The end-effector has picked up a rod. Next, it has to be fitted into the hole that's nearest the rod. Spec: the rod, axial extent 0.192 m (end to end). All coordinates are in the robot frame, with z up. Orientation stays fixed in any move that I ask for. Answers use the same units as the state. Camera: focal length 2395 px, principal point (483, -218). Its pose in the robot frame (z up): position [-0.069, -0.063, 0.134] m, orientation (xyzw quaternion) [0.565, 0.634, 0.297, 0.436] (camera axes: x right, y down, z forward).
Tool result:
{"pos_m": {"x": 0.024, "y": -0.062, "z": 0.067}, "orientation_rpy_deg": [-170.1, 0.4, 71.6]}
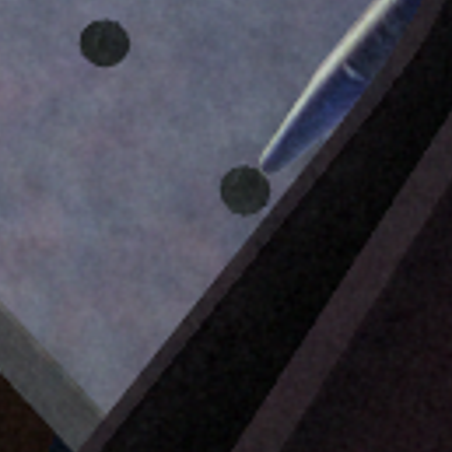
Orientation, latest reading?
[-170.1, 0.4, 71.6]

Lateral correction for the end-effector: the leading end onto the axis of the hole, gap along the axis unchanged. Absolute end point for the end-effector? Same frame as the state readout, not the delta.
{"x": 0.024, "y": -0.062, "z": 0.064}
